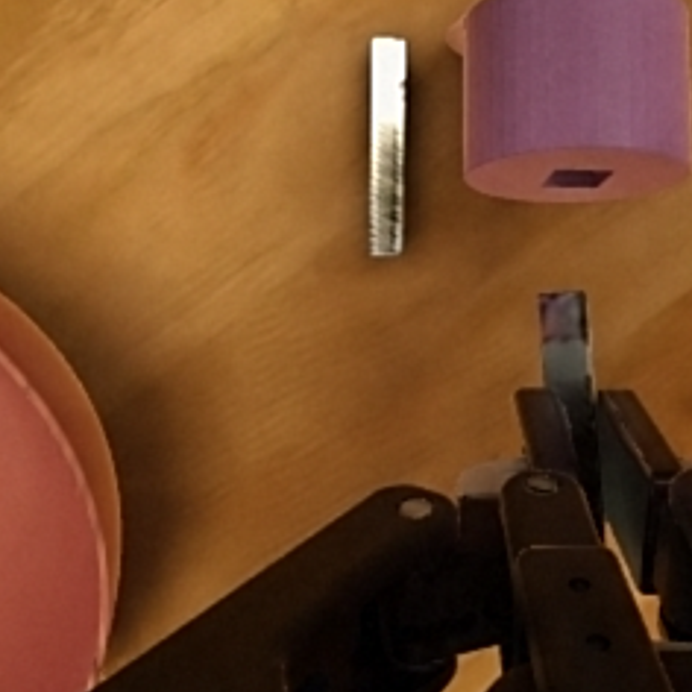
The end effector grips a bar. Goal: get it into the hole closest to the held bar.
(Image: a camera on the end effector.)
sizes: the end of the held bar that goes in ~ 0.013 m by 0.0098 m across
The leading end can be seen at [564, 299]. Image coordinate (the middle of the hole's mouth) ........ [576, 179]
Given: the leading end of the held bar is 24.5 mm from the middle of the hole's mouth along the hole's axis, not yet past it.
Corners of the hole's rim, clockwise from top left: [555, 169], [617, 170], [596, 188], [539, 186]
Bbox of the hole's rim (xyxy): [539, 169, 617, 188]
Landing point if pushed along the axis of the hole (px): [562, 182]
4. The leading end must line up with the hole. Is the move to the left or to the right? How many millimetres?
Right, 3.1 mm
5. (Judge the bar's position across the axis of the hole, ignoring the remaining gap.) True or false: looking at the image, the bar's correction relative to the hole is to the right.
True
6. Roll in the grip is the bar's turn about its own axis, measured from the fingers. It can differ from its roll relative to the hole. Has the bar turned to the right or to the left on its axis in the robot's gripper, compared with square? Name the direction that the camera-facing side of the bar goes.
Left
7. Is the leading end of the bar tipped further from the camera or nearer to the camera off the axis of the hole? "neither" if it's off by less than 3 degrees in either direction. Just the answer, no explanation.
Further
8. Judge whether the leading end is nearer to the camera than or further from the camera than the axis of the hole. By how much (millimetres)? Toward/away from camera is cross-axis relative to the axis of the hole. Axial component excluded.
Can't tell exactly from this view: somewhere between 3.0 mm nearer and 9.0 mm further. I'd look again from closer, or from another side.
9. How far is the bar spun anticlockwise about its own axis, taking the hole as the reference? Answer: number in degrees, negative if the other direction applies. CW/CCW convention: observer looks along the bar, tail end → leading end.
17
